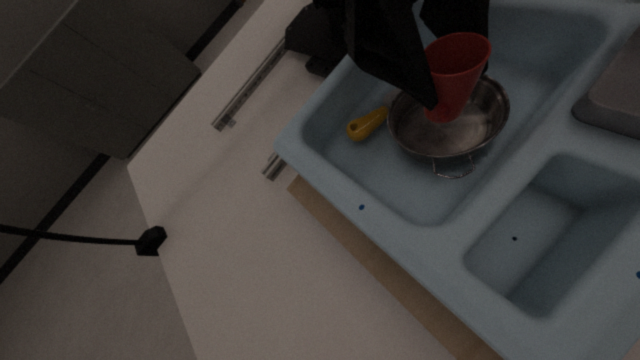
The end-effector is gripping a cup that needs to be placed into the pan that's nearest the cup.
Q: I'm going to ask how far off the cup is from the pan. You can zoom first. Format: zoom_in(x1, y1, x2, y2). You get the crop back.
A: zoom_in(300, 0, 550, 250)
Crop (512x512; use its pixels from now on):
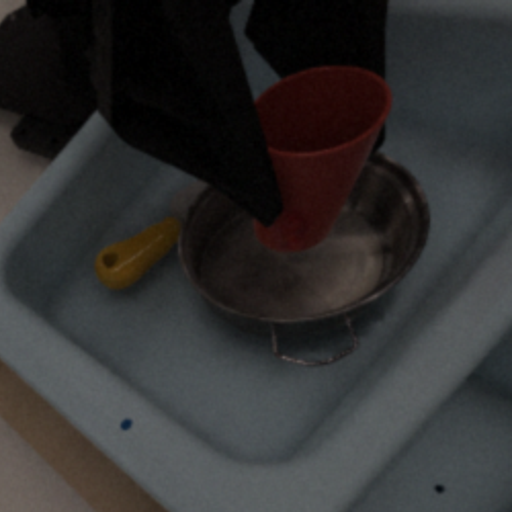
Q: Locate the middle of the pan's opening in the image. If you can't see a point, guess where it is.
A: (289, 226)
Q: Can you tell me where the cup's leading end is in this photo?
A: (291, 225)
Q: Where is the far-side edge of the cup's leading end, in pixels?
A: (295, 199)
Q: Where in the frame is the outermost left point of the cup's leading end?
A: (254, 225)
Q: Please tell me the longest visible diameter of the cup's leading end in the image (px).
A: 79 px
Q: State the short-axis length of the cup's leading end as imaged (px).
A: 54 px
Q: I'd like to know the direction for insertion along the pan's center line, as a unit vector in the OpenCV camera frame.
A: [0.40, 0.35, 0.84]
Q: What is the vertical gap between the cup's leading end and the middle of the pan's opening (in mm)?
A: 2.9 mm
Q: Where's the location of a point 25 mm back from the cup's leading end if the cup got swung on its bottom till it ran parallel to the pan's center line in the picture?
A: (298, 186)
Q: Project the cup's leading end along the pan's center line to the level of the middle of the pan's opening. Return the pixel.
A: (291, 229)
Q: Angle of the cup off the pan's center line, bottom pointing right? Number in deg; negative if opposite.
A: -1
